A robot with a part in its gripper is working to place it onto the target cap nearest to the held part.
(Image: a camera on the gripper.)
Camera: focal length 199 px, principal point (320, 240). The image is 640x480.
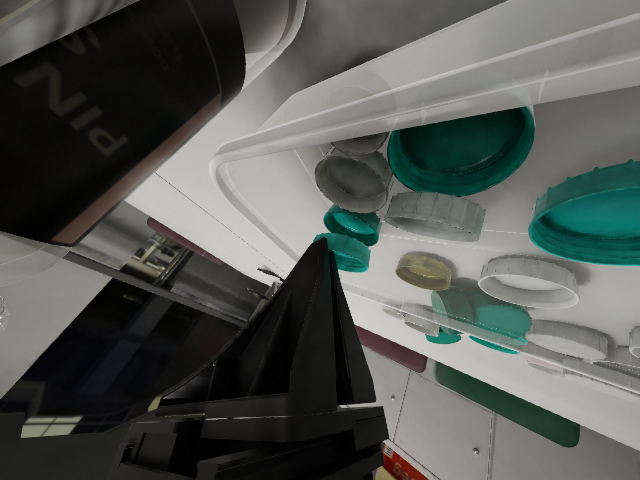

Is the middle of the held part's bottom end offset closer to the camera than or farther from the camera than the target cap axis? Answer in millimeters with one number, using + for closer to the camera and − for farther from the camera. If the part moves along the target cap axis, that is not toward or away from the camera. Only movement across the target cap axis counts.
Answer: 0

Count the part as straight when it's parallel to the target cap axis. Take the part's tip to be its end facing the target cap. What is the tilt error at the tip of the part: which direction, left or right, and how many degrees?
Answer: Left, 9°

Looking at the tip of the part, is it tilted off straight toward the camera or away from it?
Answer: Toward

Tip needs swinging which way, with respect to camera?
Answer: Away from the camera.
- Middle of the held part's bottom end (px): (342, 245)
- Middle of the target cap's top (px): (349, 230)
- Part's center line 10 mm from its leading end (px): (338, 259)
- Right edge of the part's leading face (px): (370, 254)
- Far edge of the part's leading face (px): (338, 253)
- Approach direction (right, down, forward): [0.44, -0.82, 0.37]
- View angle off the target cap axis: 62 degrees

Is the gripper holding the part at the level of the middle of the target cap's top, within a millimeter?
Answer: No
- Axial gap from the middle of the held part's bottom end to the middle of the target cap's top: 13 mm
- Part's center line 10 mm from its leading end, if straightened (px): (336, 257)
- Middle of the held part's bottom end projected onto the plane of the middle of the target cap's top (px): (349, 230)
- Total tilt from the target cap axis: 9 degrees
